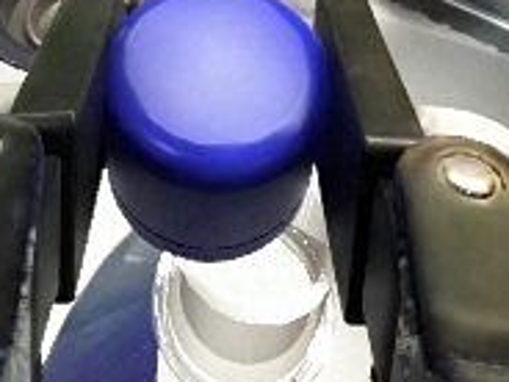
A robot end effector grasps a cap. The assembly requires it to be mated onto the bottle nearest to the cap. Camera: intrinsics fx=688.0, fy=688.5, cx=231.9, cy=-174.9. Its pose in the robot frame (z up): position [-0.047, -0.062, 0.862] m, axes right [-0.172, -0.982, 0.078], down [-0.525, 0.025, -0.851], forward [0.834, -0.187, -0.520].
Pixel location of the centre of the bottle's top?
x=257, y=228
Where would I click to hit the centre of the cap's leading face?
x=209, y=151
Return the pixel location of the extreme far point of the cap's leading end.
x=224, y=64
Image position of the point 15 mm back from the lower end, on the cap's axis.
x=214, y=91
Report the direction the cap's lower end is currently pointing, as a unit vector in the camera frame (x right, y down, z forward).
[-0.07, 0.81, 0.58]
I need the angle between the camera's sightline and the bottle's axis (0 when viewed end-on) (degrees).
28.9
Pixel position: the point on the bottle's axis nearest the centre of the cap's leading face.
x=265, y=183
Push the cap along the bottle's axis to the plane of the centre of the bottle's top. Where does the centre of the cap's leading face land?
x=204, y=197
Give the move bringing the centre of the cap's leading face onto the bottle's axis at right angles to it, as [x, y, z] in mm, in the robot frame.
[-5.7, -7.2, 0.0]
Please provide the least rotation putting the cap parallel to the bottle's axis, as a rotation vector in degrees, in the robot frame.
[1, 4, 0]
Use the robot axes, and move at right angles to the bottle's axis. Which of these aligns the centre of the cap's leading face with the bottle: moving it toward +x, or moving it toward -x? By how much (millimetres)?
5.7 mm -x
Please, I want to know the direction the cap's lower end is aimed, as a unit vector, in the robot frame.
[0.07, -0.02, -1.00]
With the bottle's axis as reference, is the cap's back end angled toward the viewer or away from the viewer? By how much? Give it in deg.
4.4° toward
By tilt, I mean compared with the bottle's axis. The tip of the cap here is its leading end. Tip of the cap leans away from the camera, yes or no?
Yes
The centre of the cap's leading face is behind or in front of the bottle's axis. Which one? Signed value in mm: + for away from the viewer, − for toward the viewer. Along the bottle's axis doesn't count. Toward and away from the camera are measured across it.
+3.3
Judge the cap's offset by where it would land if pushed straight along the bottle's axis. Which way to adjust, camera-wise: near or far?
Near.
